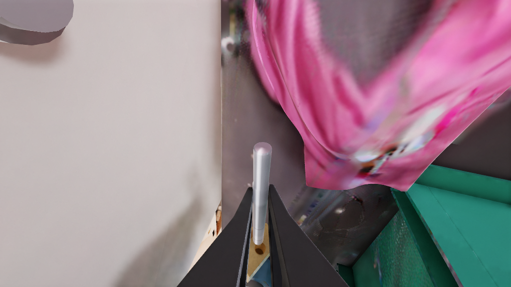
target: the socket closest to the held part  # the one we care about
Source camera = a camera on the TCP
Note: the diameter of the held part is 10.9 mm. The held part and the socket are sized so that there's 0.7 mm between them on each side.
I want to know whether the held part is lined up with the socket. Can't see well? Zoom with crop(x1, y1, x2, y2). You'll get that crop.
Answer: crop(210, 180, 310, 280)
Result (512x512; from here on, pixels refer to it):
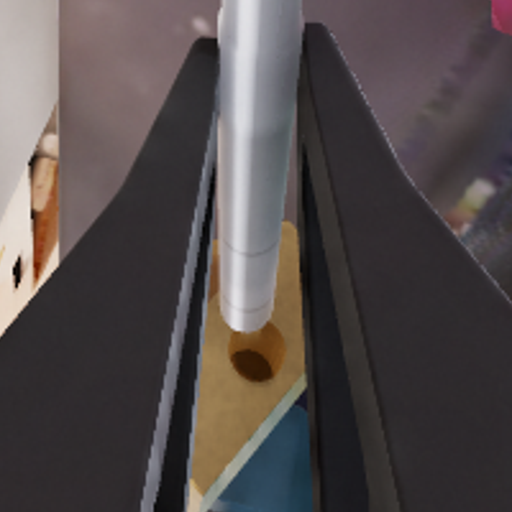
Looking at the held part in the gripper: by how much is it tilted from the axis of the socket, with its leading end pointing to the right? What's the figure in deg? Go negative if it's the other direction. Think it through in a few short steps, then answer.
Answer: Leading end at (246, 304)
50 mm back along its center line: (251, 201)
If it were straight, that would be at (273, 204)
The difference has a component of 21.6 px to the left
At about 6.07 px/mm, that's 21.6 / 6.07 = 3.6 mm
Its back end leans asin(3.6 / 50) = 4° that way, so its leading end points to the right
Answer: 4
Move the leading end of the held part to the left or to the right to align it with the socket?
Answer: right
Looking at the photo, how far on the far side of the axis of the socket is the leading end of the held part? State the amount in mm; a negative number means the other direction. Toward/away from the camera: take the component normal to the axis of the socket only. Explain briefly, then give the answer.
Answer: Leading end at (246, 304), socket at (257, 349)
Gap along the axis ≈ 15.6 mm
Pushed straight in, it lands at (240, 328)
Its miss has a component of 13.6 px further from the camera
Scale that way ≈ 5.03 px/mm
Offset = 13.6 / 5.03 = 2.7 mm
Answer: 2.7
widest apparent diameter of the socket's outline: 64 px
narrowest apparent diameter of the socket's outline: 57 px
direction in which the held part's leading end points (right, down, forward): [-0.01, 0.71, 0.70]
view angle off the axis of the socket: 16°
